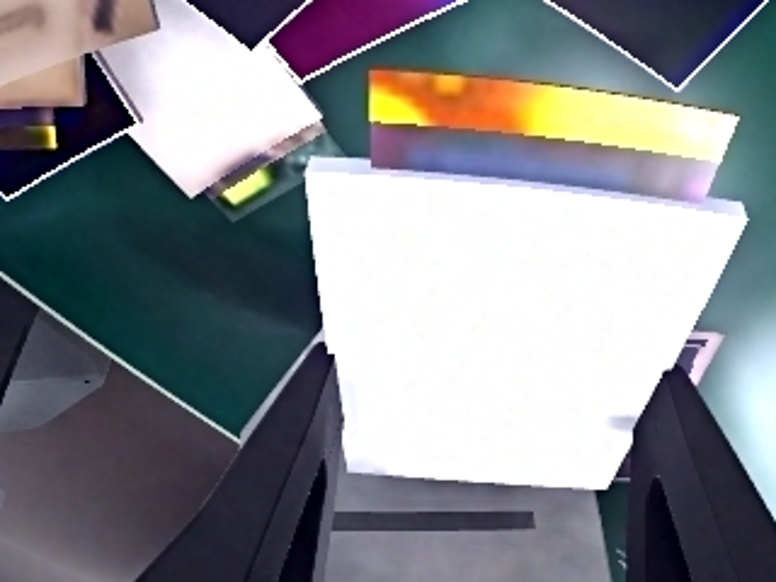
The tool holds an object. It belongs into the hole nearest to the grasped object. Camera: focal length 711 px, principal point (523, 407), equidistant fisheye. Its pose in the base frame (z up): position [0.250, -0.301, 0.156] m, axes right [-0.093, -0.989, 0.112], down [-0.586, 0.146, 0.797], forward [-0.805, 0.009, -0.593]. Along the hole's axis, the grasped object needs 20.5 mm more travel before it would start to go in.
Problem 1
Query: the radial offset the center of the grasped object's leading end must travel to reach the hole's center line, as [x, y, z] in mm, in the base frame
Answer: [2.4, 8.9, -2.1]

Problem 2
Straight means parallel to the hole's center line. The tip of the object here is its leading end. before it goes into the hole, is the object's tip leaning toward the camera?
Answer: no

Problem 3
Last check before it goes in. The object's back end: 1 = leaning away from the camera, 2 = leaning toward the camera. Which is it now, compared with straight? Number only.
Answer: 2

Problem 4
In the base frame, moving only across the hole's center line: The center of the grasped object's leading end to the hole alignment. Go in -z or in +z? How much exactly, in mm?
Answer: -z, 2.1 mm

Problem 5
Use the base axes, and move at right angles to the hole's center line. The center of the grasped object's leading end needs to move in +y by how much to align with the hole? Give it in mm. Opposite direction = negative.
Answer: +8.9

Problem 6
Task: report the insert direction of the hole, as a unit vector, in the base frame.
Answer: [-0.97, 0.26, 0.00]

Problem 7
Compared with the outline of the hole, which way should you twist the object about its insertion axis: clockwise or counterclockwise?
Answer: Twist it counterclockwise.

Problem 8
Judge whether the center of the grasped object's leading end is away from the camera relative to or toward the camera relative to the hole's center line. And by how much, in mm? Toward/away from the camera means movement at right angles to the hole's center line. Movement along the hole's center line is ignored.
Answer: Toward, 0.4 mm

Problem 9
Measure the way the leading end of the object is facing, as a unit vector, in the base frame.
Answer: [-0.97, 0.22, -0.10]

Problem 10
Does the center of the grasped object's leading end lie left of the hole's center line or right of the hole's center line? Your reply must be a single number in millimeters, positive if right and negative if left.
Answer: +9.5

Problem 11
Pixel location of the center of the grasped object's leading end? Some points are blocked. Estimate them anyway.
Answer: (478, 475)

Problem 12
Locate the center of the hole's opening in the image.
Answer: (418, 521)

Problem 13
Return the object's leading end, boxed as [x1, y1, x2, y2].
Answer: [350, 458, 603, 490]

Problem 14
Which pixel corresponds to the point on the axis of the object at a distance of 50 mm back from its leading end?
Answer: (518, 273)

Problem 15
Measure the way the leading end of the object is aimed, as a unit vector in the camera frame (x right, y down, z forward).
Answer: [-0.14, 0.52, 0.84]

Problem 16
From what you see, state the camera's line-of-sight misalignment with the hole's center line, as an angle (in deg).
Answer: 28°

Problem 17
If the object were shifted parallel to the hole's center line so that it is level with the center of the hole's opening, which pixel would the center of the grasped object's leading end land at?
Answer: (466, 530)
